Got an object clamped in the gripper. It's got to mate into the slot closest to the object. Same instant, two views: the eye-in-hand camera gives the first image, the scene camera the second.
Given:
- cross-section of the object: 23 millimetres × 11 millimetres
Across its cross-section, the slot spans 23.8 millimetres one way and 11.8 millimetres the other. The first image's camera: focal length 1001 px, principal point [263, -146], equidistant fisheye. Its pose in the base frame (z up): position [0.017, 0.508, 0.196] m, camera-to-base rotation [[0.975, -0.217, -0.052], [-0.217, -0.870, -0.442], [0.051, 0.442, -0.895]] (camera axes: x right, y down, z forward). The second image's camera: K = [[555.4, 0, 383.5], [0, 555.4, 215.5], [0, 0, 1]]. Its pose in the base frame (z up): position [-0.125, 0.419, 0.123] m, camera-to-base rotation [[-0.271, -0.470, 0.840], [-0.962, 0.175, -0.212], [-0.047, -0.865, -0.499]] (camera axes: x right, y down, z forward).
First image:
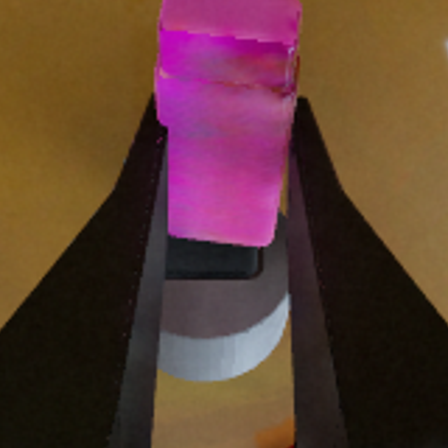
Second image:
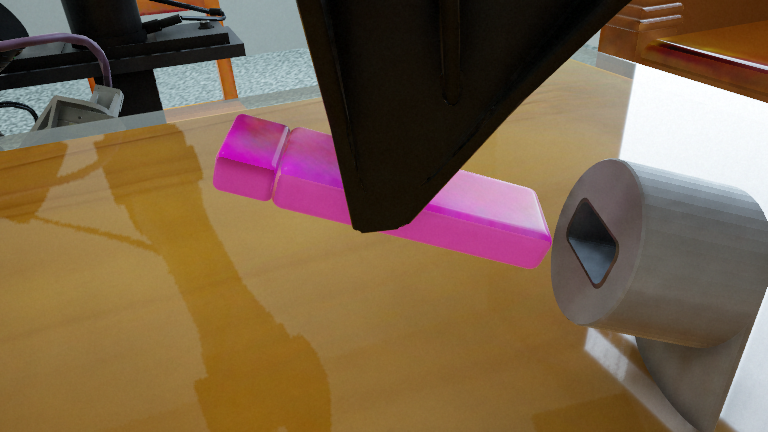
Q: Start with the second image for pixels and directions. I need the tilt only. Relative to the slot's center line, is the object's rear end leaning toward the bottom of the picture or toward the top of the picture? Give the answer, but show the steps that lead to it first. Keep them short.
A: Leading end at [538, 229]
50 mm back along its center line: [345, 179]
If it were straight, that would be at [343, 188]
The difference has a component of 8.5 px toward the top of the picture
At about 4.21 px/mm, that's 8.5 / 4.21 = 2.0 mm
Its rear end leans asin(2.0 / 50) = 2° that way, so its leading end points toward the bottom of the picture
So: Up
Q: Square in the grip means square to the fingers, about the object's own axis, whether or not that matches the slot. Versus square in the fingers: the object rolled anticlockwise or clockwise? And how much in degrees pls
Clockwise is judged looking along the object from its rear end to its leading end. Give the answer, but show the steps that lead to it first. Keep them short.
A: Across its leading end, its midline runs from [529, 244] to [547, 214]
Square in the fingers, that would run from [530, 245] to [547, 212]
So it's rolled about 6° clockwise
So: Clockwise, 6 degrees
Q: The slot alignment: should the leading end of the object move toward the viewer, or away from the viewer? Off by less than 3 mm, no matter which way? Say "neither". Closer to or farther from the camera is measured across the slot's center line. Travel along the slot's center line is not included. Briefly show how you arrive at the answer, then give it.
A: The second image: leading end at [538, 229], slot at [590, 240]
The first image: leading end at [220, 223], slot at [203, 253]
Let g be the gap along the axis, d the offset away from the second image's camera, and s the offset downward in the second image
s ≈ 0.0 mm
In the second image it looks 12.4 mm out along the axis: 0.88 g + 0.47 d = 12.4
In the first image it looks 3.5 mm across the axis (right is positive): 0.89 d - 0.46 s = 3.5
Solving: g = 12.0 mm, d = 3.9 mm
So: Toward
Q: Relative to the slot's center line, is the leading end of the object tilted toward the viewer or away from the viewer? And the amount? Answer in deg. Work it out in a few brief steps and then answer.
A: If it were straight, the object would be seen about 67° from end-on
It's seen about 66° from end-on
Its rear end leans 67 - 66 = 1° toward the viewer, so its leading end points away from the viewer
So: Away, 1 degree
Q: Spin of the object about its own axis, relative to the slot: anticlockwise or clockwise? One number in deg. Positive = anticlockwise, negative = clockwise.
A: -8
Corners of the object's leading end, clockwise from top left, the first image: [171, 195], [274, 207], [269, 250], [164, 237]
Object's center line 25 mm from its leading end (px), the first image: [222, 171]
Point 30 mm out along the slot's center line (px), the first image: [203, 191]
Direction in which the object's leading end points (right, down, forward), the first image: [-0.06, 0.70, 0.71]
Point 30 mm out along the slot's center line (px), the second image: [474, 216]
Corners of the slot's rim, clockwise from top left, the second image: [584, 197], [619, 247], [596, 289], [566, 235]
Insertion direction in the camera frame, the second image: [0.97, 0.20, 0.14]
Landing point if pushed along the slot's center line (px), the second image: [582, 239]
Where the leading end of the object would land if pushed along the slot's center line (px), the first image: [219, 246]
